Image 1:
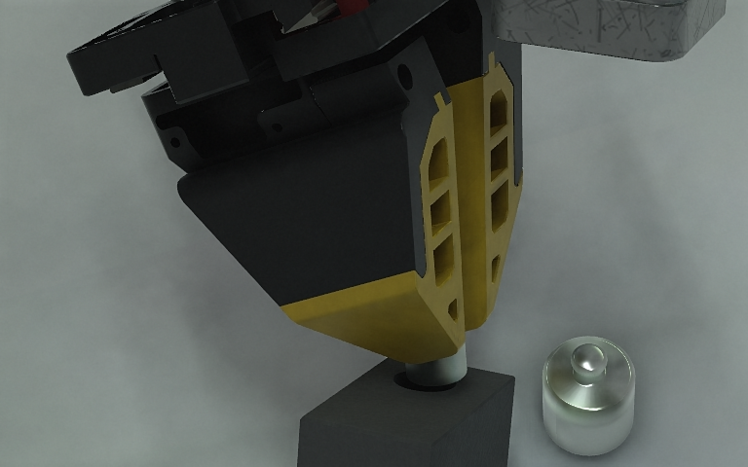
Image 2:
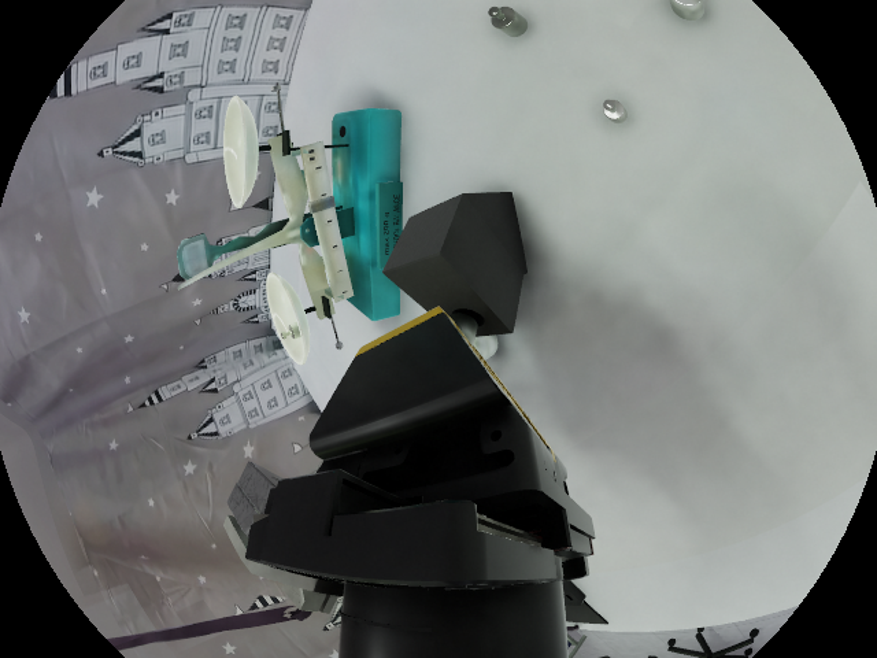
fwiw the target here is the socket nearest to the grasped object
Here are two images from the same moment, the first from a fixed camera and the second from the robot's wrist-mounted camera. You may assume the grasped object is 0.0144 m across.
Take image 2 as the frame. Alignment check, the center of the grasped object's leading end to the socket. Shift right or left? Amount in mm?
1.9 mm right

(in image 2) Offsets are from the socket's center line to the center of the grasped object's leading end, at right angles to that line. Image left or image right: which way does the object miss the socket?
Image left

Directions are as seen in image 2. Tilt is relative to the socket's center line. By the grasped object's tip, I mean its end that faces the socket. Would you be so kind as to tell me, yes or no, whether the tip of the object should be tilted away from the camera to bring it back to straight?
No

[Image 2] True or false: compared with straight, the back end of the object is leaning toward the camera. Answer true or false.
true

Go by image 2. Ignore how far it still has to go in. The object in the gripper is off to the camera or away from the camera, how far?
Away from the camera, 2.2 mm.

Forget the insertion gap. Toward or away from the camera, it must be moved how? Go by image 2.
Toward the camera
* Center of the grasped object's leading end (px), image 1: (436, 374)
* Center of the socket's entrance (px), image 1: (424, 381)
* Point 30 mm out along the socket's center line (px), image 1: (434, 259)
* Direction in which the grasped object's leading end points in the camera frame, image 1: [0.09, 0.94, 0.34]
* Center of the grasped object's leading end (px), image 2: (462, 323)
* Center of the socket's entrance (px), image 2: (468, 318)
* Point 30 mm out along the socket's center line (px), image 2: (450, 380)
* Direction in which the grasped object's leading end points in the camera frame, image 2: [0.27, -0.76, 0.59]
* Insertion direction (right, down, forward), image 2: [0.28, -0.86, 0.44]
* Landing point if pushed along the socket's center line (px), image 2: (463, 319)
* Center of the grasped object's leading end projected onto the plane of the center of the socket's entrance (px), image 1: (436, 382)

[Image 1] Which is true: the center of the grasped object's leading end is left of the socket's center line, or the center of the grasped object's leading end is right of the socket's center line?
Right

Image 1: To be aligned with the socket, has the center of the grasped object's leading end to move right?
No

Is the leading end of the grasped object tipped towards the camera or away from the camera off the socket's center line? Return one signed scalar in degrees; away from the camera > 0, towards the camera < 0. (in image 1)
5
